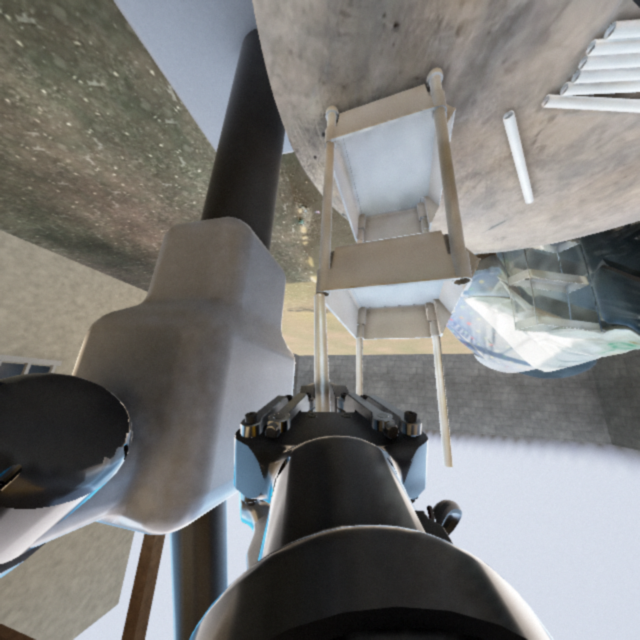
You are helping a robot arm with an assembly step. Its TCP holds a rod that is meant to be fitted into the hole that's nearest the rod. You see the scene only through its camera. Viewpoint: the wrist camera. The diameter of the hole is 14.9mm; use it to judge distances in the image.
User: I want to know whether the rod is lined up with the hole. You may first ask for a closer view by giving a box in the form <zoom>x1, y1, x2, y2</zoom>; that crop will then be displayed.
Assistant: <zoom>270, 250, 370, 350</zoom>
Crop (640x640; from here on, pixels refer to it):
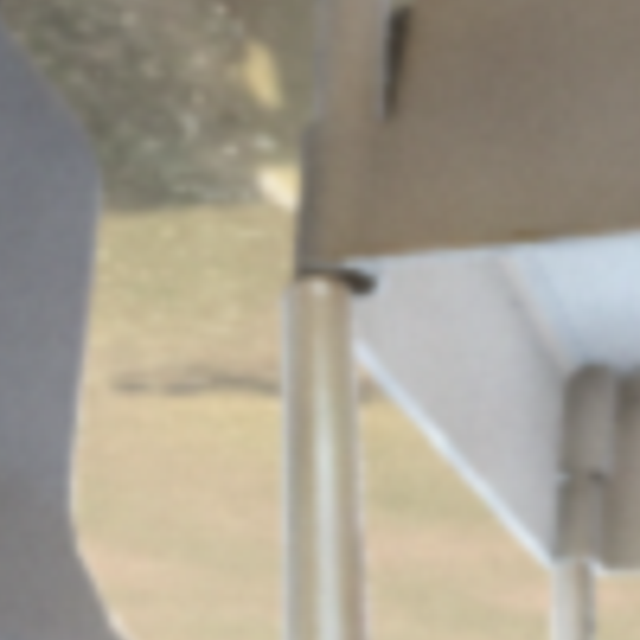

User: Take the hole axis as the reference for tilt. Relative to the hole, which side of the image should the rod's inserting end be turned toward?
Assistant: Right

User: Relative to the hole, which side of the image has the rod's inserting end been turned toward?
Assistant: Left

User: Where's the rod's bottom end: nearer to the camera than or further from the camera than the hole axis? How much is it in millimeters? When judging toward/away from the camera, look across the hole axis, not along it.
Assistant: Can't tell exactly from this view: probably between 12.0 mm nearer and 2.0 mm further. A closer look or another angle would help.

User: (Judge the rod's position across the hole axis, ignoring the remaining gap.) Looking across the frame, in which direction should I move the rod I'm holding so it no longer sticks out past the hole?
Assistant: To the right.

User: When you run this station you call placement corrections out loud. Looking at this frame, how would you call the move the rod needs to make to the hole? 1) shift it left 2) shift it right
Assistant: 2

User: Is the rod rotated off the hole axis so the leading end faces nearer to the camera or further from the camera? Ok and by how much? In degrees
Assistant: Further, 20 degrees

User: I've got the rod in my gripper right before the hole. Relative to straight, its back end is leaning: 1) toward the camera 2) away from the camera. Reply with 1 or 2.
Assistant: 1
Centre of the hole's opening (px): (339, 282)
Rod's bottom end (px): (317, 299)
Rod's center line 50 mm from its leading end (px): (323, 510)
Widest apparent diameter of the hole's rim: 77 px
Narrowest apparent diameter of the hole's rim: 30 px
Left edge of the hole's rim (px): (301, 280)
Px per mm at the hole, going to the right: 5.1
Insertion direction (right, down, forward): [0.05, -0.96, 0.29]
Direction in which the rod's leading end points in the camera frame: [-0.02, -0.80, 0.60]
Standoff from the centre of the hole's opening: 3.8 mm
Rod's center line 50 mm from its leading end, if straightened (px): (303, 549)
